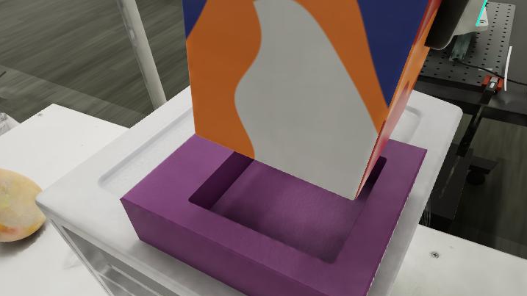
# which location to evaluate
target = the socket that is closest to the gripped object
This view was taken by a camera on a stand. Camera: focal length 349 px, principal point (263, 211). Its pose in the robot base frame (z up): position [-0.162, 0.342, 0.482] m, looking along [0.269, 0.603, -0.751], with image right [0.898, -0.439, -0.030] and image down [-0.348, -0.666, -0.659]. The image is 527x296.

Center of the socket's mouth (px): (291, 178)
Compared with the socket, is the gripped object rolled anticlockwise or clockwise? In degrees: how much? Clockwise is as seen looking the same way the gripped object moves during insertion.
1 deg anticlockwise
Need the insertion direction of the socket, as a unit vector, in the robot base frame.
[0.00, 0.00, -1.00]
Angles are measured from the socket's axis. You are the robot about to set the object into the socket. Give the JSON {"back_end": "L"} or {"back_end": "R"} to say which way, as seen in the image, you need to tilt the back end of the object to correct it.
{"back_end": "L"}
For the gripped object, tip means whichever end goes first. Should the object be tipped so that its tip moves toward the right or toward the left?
Its tip should move toward the right.
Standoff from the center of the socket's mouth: 27.4 mm
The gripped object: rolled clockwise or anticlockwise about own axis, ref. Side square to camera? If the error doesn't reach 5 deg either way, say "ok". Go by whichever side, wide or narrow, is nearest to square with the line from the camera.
Clockwise
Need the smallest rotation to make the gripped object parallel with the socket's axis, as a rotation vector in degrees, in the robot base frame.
[-2, -5, 0]
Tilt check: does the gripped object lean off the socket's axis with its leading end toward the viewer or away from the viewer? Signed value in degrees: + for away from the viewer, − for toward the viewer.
-1
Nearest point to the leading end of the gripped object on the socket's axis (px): (294, 122)
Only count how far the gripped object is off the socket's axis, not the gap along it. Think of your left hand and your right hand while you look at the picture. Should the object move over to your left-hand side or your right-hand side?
It should move over to the left-hand side.
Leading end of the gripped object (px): (306, 123)
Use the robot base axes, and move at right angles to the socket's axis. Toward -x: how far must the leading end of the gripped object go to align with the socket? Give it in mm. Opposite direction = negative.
3.6
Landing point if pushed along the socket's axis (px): (302, 179)
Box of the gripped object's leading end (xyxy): [193, 69, 403, 203]
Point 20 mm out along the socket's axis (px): (293, 139)
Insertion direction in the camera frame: [0.03, 0.66, 0.75]
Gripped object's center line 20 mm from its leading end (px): (315, 69)
